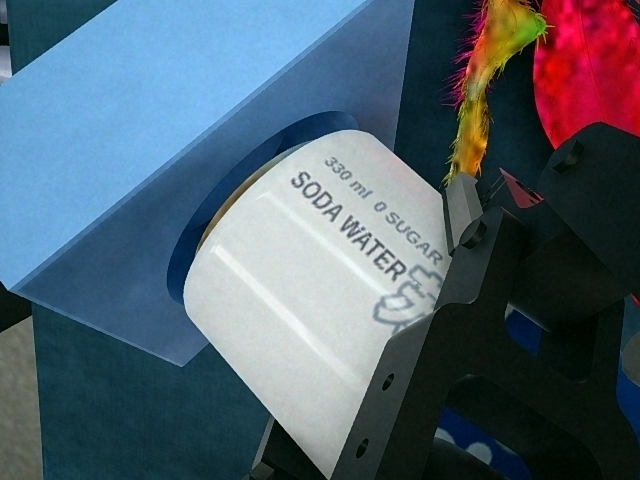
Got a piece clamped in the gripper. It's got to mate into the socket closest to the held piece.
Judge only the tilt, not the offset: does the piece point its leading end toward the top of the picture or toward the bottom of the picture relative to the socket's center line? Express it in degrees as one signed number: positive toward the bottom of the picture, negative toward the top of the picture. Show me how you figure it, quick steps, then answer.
Leading end at (269, 213)
50 mm back along its center line: (406, 351)
If it were straight, that would be at (408, 349)
The difference has a component of 2.8 px toward the bottom of the picture
At about 4.19 px/mm, that's 2.8 / 4.19 = 0.7 mm
Its rear end leans asin(0.7 / 50) = 1° that way, so its leading end points toward the top of the picture
So: -1

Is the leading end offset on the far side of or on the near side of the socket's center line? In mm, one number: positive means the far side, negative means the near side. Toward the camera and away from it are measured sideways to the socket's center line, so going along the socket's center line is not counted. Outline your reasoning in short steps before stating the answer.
Leading end at (269, 213), socket at (271, 215)
Gap along the axis ≈ 3.8 mm
Pushed straight in, it lands at (260, 204)
Its miss has a component of 15.5 px to the near side
Scale that way ≈ 1.42 px/mm
Offset = 15.5 / 1.42 = 10.9 mm
So: -10.9

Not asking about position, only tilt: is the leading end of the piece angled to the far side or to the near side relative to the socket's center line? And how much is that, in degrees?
0 degrees
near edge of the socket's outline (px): (228, 172)
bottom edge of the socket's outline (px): (183, 305)
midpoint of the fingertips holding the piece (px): (395, 306)
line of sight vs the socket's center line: 68 degrees
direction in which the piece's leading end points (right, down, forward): [-0.68, -0.67, 0.29]
